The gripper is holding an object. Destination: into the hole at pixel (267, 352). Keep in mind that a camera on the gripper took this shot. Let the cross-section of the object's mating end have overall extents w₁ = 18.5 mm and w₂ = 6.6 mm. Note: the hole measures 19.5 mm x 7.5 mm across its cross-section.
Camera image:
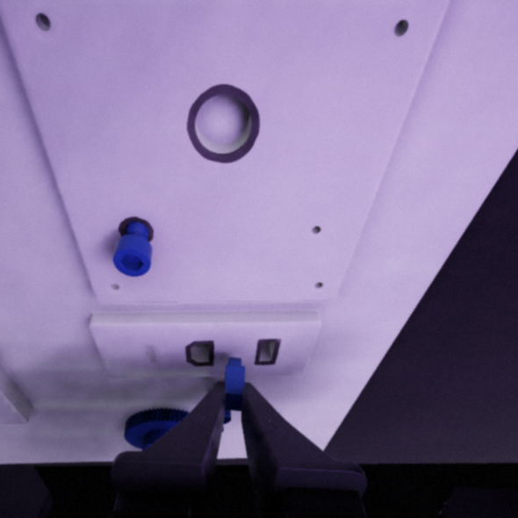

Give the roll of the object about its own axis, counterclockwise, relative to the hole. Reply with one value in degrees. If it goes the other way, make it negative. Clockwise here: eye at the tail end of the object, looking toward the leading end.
-3
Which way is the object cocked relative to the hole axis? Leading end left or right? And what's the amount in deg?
right, 1 deg
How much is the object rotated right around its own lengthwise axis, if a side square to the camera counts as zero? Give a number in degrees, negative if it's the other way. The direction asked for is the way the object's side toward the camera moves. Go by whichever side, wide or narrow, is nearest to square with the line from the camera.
6
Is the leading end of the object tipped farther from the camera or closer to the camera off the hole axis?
farther
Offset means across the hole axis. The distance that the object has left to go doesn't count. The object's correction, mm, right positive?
19.4 mm
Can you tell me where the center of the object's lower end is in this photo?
(233, 372)
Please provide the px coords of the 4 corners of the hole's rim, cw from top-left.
(262, 342), (276, 341), (271, 362), (258, 362)
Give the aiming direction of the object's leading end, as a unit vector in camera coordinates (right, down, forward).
[0.03, -0.47, 0.88]
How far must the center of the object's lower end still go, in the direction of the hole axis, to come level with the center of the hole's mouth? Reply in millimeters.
11.1 mm
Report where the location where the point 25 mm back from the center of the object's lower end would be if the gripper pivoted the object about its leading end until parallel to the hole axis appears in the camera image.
(236, 414)
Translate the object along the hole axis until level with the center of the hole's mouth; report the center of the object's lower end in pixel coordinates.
(232, 355)
